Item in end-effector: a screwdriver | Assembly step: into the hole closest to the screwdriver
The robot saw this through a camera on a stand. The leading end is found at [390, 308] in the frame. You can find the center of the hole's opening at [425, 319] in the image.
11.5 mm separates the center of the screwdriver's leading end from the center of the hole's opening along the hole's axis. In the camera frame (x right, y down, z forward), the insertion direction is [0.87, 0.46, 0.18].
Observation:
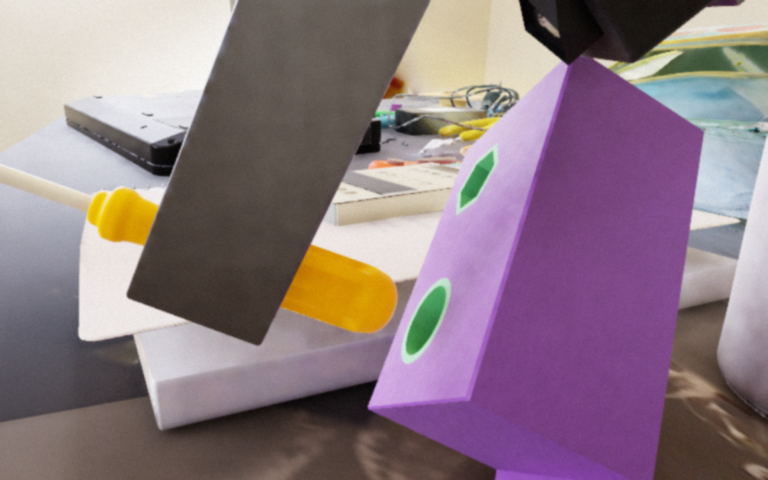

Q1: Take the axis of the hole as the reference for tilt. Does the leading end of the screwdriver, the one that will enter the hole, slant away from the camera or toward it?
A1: away
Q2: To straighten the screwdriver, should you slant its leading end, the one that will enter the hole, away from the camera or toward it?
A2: toward
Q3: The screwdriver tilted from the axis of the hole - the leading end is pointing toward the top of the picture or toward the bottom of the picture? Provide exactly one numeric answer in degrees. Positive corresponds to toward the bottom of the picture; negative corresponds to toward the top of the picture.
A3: -8
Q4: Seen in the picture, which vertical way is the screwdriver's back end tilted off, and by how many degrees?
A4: Down, 8°
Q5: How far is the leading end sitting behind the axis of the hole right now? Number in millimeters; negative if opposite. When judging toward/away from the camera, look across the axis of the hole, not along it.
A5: -12.0
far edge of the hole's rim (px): [415, 314]
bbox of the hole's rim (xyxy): [405, 285, 445, 355]
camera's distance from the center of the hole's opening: 12.7 cm
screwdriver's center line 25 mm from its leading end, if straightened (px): [281, 252]
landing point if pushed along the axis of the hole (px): [438, 332]
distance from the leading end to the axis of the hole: 12.1 mm
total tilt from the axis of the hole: 8°
